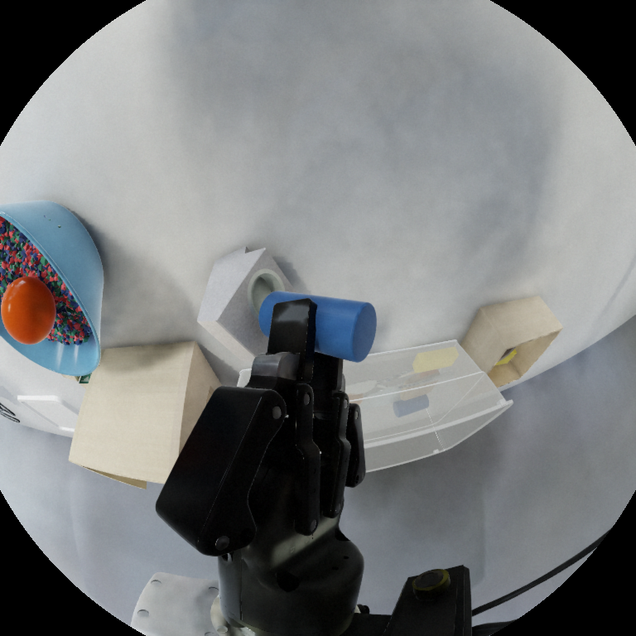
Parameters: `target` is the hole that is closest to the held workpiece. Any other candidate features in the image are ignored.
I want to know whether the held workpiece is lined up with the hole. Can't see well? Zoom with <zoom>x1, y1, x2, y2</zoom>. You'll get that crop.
<zoom>240, 240, 430, 430</zoom>
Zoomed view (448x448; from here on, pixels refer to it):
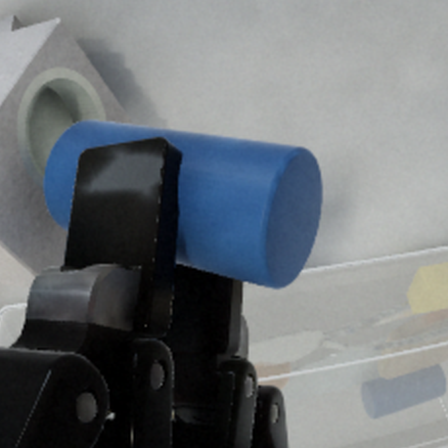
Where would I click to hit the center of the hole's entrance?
(66, 132)
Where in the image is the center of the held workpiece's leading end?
(83, 176)
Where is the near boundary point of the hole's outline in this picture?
(25, 134)
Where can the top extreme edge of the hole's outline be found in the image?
(63, 78)
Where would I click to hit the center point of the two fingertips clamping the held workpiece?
(169, 178)
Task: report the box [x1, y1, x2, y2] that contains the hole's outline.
[25, 78, 101, 187]
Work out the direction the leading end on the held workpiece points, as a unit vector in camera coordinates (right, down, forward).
[-0.82, -0.15, 0.55]
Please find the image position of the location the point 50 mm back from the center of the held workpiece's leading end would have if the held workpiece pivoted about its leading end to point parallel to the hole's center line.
(267, 170)
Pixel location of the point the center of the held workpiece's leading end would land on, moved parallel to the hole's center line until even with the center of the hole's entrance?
(57, 177)
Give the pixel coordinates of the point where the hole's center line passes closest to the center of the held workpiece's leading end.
(92, 130)
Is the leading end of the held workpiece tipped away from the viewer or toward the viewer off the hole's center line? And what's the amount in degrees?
Away, 2°
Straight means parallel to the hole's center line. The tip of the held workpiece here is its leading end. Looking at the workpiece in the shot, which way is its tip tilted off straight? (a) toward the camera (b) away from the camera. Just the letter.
b
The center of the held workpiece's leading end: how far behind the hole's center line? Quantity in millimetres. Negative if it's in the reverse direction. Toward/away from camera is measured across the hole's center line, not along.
-4.4
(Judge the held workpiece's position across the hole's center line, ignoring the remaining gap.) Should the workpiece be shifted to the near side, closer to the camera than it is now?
No
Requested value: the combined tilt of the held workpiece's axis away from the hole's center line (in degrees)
10°
